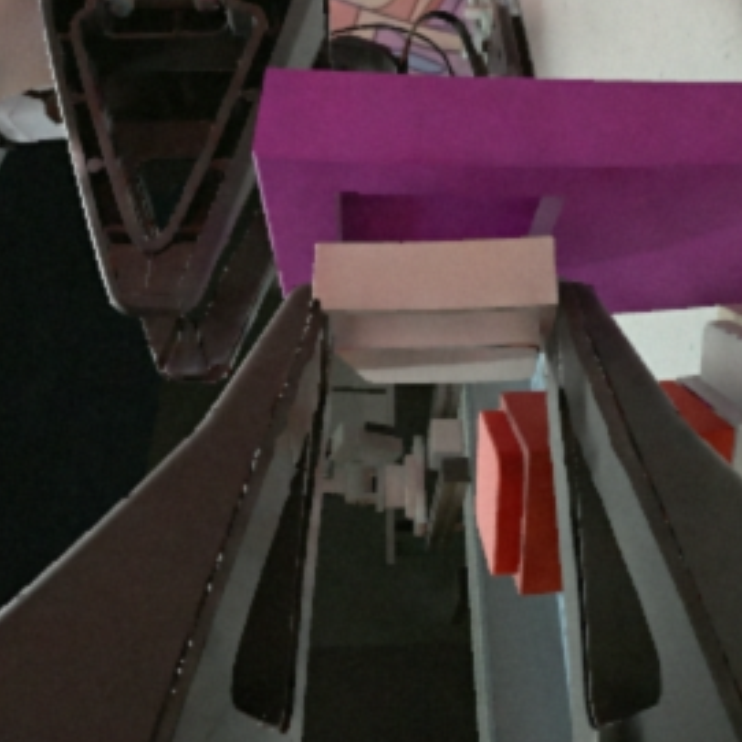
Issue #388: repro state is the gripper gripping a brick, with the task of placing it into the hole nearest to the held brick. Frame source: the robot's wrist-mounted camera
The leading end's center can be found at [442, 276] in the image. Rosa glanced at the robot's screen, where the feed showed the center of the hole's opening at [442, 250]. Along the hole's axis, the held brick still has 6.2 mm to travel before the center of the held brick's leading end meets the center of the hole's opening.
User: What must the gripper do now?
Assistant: Swing the brick's rear end 8° toward the viewer, pivoting on its leading end. Twist it 10° clockwise, as seen from its rear end. Shift the brick 3 mm away from the viewer. Then guide it straight in.
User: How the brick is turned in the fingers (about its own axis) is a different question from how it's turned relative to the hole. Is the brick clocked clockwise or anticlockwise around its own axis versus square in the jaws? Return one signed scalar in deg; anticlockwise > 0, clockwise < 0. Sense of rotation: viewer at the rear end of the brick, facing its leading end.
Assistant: 6
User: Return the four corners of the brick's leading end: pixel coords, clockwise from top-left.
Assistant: [315, 242], [553, 235], [543, 299], [358, 305]
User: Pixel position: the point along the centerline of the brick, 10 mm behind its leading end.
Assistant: [442, 340]
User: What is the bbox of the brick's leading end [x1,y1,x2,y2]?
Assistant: [315, 235, 553, 305]
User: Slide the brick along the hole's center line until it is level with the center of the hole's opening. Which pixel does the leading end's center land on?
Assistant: [441, 241]
